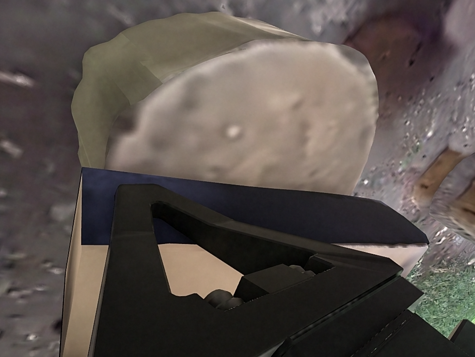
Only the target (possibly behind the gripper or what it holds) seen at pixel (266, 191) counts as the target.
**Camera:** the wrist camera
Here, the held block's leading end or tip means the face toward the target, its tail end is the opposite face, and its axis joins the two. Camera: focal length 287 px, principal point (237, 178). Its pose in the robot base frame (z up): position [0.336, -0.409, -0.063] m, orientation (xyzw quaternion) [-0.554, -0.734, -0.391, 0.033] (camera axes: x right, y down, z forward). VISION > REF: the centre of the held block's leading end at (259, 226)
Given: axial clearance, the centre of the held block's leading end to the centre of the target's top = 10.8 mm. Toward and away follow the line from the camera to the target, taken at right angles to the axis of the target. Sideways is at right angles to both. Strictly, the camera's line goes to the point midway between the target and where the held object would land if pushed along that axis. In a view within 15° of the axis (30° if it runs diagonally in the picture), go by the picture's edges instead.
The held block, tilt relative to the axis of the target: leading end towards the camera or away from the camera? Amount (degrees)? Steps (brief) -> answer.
Leading end at (259, 226)
10 mm back along its center line: (268, 237)
If it were straight, that would be at (269, 238)
The difference has a component of 1.2 px towards the camera
At about 0.97 px/mm, that's 1.2 / 0.97 = 1.2 mm
Its tail end leans asin(1.2 / 10) = 7° that way, so its leading end points away from the camera
Final answer: away, 7°

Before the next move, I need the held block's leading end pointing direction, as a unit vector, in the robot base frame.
[0.05, 0.11, -0.99]

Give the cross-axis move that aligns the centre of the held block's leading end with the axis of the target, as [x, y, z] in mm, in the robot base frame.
[-16.9, 3.6, 0.0]

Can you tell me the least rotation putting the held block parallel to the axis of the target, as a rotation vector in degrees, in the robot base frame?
[-6, 3, 0]

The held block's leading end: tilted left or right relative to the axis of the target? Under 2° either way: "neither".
neither

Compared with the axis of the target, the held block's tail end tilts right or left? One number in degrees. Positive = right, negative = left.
-1

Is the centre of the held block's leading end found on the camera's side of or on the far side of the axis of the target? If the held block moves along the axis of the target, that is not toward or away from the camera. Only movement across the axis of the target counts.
far side

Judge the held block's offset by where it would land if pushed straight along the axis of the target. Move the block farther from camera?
No
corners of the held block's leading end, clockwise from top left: (82, 160), (378, 198), (342, 257), (65, 271)
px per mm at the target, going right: 1.7
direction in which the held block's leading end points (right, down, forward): [-0.41, -0.48, 0.77]
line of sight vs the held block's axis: 49°
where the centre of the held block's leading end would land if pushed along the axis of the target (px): (249, 214)
